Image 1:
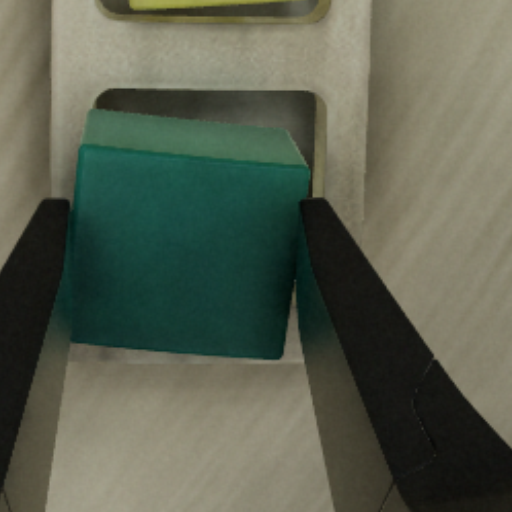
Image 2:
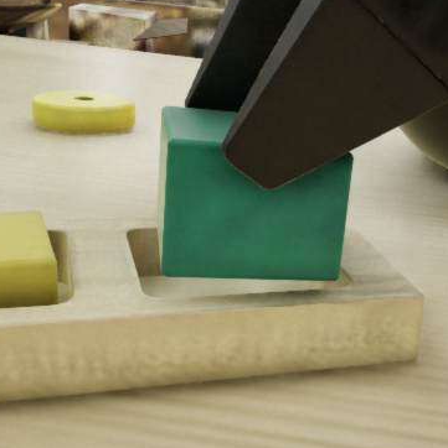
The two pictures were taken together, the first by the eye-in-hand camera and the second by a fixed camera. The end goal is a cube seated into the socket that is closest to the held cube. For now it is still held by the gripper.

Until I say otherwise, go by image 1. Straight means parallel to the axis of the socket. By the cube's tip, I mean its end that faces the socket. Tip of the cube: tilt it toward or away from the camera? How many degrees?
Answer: Away, 3°

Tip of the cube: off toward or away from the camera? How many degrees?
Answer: Toward, 3°

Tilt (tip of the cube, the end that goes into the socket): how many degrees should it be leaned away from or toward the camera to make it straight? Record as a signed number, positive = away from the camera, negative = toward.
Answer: 3°

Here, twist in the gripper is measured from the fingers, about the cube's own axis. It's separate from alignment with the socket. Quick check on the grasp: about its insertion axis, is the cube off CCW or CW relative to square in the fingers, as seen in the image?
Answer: CW

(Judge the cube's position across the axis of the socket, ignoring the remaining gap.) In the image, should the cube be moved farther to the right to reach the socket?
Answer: Yes

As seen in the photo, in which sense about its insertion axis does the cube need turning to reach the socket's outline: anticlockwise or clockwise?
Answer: anticlockwise
